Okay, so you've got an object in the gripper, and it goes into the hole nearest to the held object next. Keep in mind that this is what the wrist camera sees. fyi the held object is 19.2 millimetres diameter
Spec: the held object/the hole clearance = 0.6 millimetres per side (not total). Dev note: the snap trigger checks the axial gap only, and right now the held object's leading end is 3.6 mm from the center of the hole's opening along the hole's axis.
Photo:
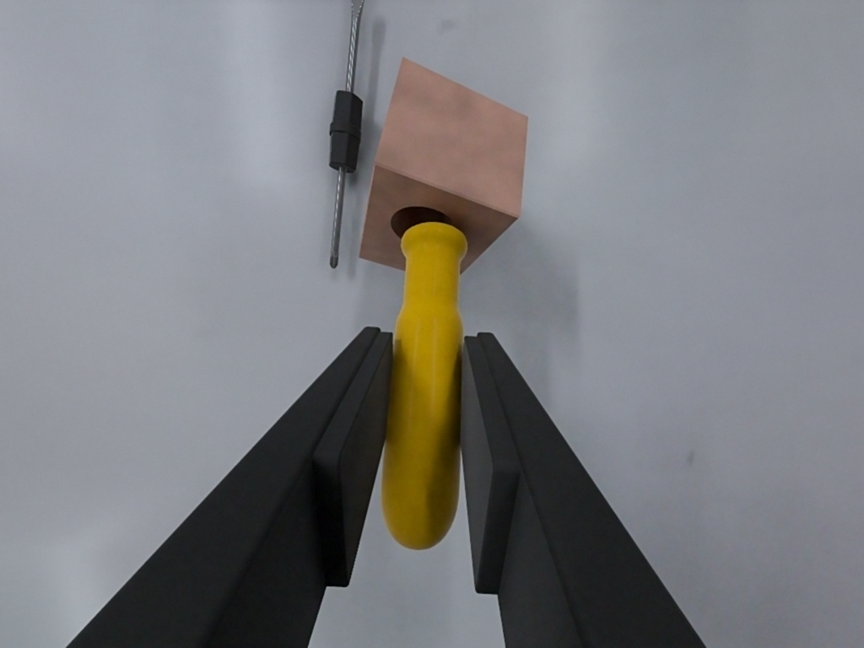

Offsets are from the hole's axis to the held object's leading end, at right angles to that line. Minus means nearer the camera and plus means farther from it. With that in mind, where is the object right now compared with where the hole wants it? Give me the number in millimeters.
-1 mm

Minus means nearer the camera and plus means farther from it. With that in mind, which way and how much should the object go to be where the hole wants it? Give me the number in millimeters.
+1 mm

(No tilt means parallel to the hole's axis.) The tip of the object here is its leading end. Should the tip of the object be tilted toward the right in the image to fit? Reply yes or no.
yes

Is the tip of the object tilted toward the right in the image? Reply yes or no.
no

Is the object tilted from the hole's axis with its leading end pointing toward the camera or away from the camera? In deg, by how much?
Away, 1 degree
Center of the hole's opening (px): [424, 229]
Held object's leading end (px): [434, 240]
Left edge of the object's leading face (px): [401, 236]
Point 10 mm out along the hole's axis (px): [418, 258]
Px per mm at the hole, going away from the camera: 2.0
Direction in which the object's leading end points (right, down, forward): [0.05, -0.95, 0.30]
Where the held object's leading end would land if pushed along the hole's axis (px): [436, 230]
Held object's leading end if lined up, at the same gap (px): [422, 239]
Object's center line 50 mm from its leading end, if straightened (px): [403, 416]
